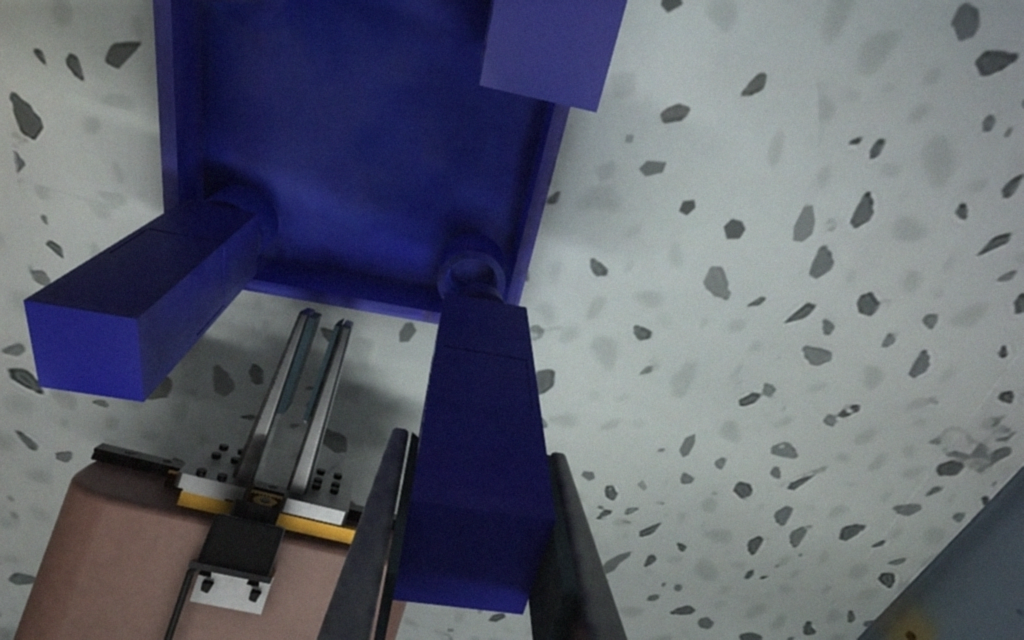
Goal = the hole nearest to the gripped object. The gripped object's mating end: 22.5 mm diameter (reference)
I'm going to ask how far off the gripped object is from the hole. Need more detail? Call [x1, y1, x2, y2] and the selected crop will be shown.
[300, 120, 600, 420]
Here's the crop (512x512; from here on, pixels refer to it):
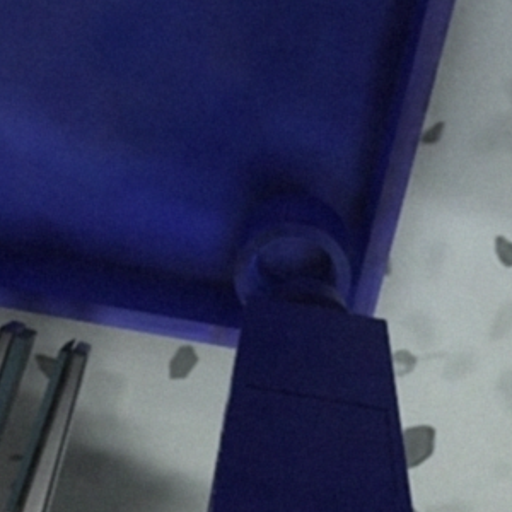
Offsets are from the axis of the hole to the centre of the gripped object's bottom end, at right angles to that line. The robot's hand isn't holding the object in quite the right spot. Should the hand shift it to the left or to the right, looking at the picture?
It should shift it to the left.
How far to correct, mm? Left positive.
3.5 mm
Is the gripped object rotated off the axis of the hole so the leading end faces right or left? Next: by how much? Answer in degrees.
0°
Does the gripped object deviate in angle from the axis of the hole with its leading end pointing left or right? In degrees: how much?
0°
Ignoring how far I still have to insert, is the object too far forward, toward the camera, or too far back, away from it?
It's too far forward.
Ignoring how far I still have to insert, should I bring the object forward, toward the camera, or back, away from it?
I should bring it back.
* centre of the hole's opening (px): (292, 278)
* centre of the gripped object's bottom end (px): (304, 316)
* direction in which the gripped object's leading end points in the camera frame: [-0.04, -0.46, 0.89]
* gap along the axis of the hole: 41.1 mm
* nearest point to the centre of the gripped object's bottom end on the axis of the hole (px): (289, 348)
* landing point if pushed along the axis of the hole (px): (306, 249)
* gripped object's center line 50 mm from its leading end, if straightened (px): (302, 432)
